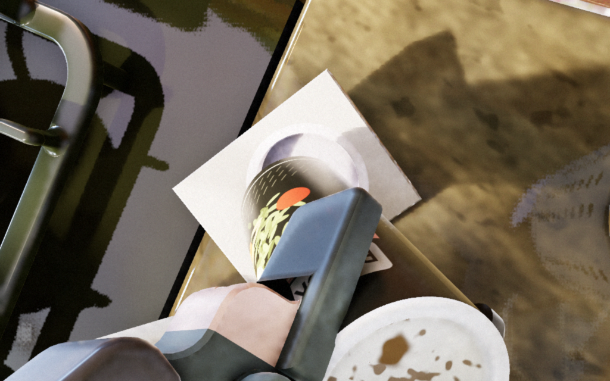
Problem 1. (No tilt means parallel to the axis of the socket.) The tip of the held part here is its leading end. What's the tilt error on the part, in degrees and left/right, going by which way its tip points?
18° left

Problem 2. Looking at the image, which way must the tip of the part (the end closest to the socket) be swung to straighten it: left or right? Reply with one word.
right

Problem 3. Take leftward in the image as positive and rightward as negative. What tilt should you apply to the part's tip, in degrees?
-18°

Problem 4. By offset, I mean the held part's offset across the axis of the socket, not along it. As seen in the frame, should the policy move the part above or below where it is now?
Above

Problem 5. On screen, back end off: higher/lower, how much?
Lower, 7°

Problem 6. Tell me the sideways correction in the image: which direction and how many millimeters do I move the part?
Right, 1.8 mm

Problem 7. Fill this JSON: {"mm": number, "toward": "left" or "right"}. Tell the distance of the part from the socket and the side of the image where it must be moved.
{"mm": 1.8, "toward": "right"}
